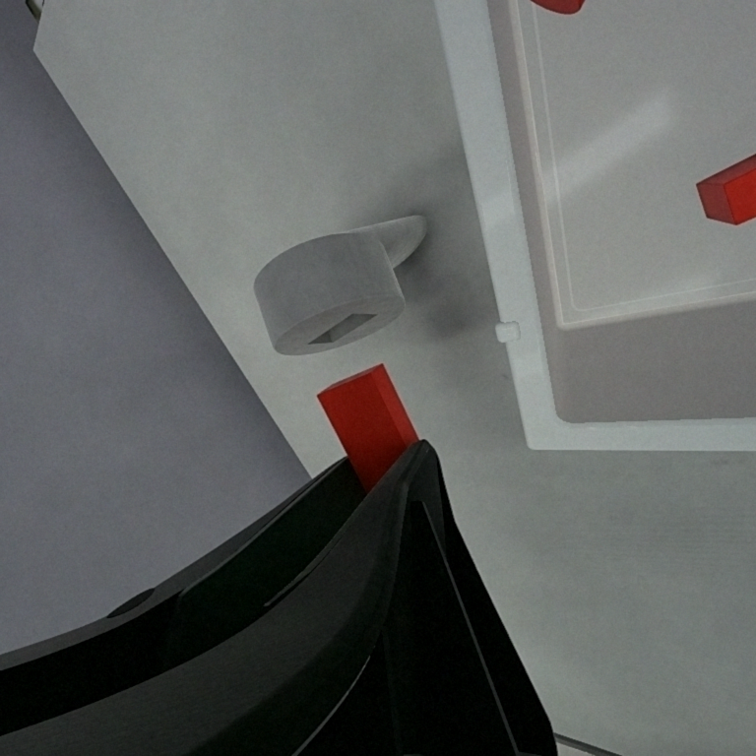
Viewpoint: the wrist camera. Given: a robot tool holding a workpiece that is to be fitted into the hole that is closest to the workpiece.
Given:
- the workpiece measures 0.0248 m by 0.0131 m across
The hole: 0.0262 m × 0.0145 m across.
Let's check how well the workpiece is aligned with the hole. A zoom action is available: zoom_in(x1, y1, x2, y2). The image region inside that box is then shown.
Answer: zoom_in(150, 230, 440, 520)
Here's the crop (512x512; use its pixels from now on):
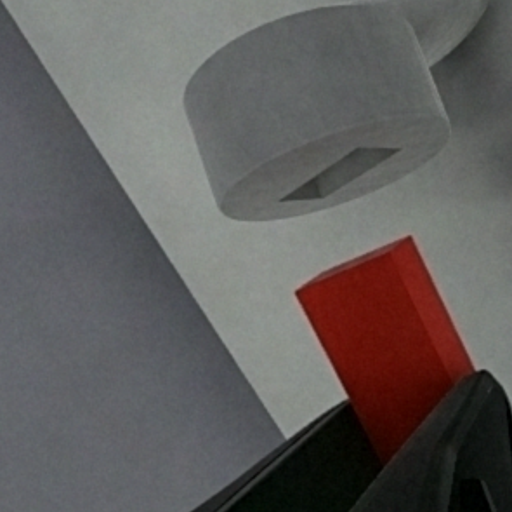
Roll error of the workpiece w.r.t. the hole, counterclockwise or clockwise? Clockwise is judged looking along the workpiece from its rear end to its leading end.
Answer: Clockwise
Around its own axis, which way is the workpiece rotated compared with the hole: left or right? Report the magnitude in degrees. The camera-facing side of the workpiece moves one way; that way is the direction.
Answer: Right, 10.5°
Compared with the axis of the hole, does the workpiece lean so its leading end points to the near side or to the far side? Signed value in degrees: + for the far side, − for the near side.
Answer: -13.8
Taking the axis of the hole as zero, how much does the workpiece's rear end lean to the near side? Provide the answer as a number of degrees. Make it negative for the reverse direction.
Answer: -13.8
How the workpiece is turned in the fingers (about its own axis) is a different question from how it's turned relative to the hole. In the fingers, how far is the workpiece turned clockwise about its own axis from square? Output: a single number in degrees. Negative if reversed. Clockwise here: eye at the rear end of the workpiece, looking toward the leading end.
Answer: +1.0
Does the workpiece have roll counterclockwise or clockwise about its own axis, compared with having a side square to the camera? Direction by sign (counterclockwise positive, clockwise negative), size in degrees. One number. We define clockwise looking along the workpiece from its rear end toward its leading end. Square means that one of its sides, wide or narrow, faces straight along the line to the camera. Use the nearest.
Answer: +31.2
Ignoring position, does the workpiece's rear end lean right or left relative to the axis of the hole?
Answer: Right
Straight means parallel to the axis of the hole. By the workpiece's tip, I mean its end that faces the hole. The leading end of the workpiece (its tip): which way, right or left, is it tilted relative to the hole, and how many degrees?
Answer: Left, 6.3°
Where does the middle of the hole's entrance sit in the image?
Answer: (338, 175)
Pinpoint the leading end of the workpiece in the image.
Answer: (352, 262)
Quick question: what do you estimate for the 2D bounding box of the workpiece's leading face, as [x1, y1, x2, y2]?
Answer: [292, 233, 411, 291]
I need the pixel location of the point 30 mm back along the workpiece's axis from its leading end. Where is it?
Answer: (413, 385)
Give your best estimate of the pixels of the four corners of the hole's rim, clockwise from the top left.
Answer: (276, 201), (358, 147), (403, 148), (323, 198)
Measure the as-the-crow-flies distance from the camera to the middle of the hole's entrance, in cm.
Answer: 12.7 cm
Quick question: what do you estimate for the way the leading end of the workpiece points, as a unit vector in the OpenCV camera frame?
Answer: [-0.43, -0.89, -0.14]
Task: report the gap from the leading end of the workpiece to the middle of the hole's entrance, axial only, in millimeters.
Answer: 18.6 mm
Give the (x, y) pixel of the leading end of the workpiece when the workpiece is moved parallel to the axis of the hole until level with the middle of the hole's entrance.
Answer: (323, 181)
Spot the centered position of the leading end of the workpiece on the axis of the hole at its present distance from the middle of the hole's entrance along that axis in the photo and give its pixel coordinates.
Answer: (368, 256)
